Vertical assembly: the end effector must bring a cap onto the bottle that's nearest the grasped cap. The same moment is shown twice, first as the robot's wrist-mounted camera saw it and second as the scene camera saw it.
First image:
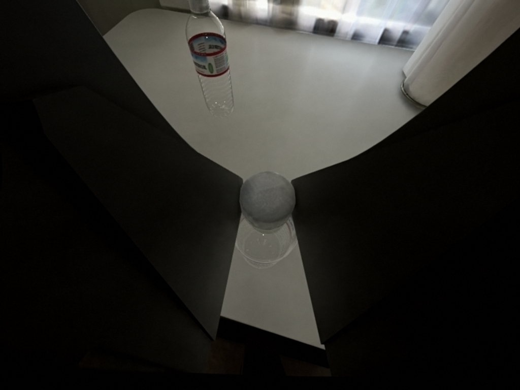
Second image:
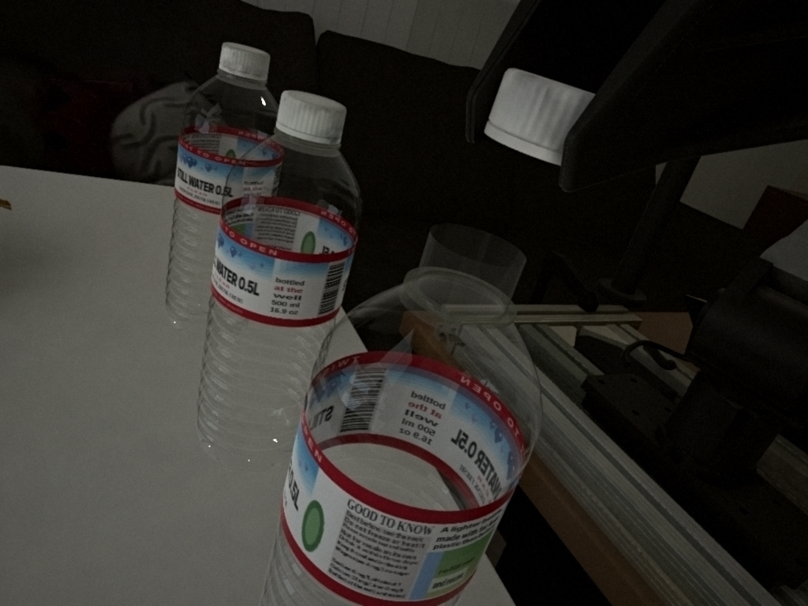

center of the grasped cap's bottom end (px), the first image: (266, 205)
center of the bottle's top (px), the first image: (267, 214)
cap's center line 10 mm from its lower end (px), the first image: (267, 198)
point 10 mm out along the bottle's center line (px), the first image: (268, 210)
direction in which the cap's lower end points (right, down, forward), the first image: [-0.01, 0.40, 0.92]
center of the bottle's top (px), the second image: (461, 292)
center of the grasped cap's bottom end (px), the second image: (542, 150)
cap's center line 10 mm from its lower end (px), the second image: (560, 106)
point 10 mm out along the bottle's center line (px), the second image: (473, 257)
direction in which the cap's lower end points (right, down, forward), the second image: [-0.28, 0.86, 0.43]
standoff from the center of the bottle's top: 38.3 mm
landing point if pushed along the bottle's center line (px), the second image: (488, 295)
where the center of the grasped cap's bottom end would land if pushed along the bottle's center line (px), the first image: (263, 223)
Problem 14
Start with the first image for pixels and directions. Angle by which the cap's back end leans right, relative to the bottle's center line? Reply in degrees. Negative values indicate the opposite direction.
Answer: 0
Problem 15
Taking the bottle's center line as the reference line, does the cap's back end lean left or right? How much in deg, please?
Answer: 0 deg
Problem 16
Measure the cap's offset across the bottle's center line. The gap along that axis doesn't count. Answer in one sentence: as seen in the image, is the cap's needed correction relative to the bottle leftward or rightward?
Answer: Its needed correction is rightward.
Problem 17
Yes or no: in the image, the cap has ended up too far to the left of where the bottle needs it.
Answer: Yes
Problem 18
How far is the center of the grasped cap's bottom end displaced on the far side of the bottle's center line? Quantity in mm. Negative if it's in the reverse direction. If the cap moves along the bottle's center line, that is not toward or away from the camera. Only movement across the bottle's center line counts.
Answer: -7.8
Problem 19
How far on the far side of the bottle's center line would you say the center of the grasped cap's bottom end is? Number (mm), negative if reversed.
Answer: -7.8
